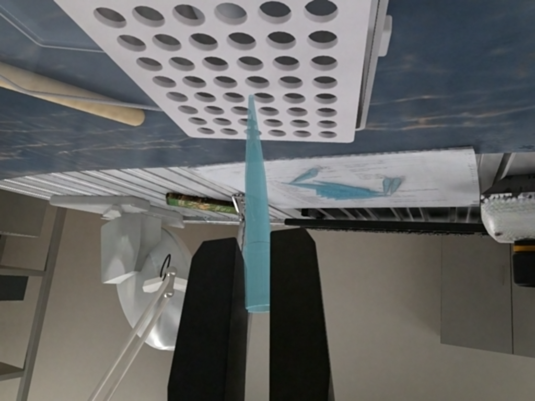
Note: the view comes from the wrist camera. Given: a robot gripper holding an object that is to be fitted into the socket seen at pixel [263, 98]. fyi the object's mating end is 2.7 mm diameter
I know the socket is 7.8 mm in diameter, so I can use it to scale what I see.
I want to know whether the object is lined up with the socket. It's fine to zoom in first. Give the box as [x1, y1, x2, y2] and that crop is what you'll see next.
[210, 40, 330, 160]
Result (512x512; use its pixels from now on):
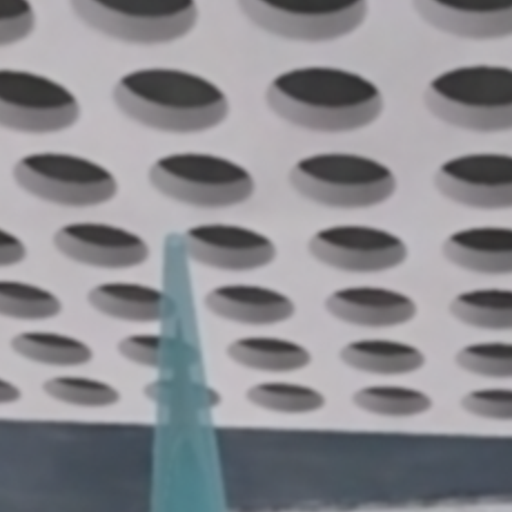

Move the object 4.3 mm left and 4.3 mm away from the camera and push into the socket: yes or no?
No. That move goes the wrong way. Swing the object's rear end 8° left and 16° away from the camera, pivoting on its leading end. Move the object 4.3 mm right and 4.3 mm away from the camera. Then push it straight in.
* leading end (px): [174, 239]
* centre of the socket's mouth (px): [227, 249]
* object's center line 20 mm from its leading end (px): [185, 452]
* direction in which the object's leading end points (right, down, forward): [-0.06, -0.89, 0.45]
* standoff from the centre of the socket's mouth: 1.9 mm
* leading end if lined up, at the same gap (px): [225, 271]
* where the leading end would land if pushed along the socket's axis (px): [176, 217]
